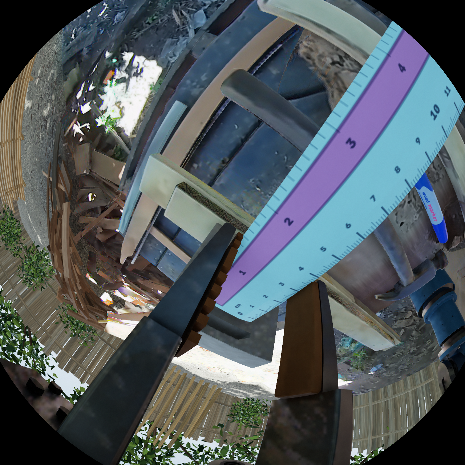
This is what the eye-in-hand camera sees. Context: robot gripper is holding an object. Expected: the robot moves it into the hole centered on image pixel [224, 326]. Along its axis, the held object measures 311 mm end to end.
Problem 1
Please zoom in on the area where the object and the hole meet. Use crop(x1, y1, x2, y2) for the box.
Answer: crop(110, 160, 400, 450)
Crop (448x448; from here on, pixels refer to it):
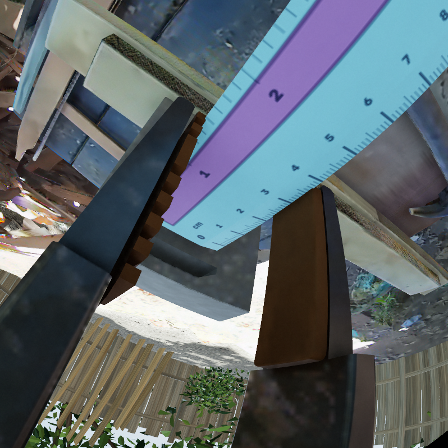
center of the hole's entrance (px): [176, 257]
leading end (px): [178, 231]
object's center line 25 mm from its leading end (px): [220, 196]
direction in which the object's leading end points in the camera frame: [-0.44, 0.65, 0.62]
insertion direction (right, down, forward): [-0.47, 0.69, 0.55]
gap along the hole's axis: 18.9 mm
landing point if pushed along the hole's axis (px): [154, 251]
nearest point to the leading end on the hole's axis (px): [201, 238]
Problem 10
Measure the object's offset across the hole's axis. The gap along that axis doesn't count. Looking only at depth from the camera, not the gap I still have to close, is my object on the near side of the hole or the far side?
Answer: It's on the near side.
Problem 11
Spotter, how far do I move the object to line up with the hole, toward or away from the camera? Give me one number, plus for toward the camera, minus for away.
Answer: -5.2 mm
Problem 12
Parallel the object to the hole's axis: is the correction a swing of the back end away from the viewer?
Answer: yes
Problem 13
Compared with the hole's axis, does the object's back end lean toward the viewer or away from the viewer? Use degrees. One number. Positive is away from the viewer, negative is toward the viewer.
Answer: -4
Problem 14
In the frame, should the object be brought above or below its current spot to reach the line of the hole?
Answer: Below
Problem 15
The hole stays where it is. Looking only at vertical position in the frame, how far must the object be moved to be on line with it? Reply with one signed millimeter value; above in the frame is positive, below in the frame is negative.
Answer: -6.6 mm
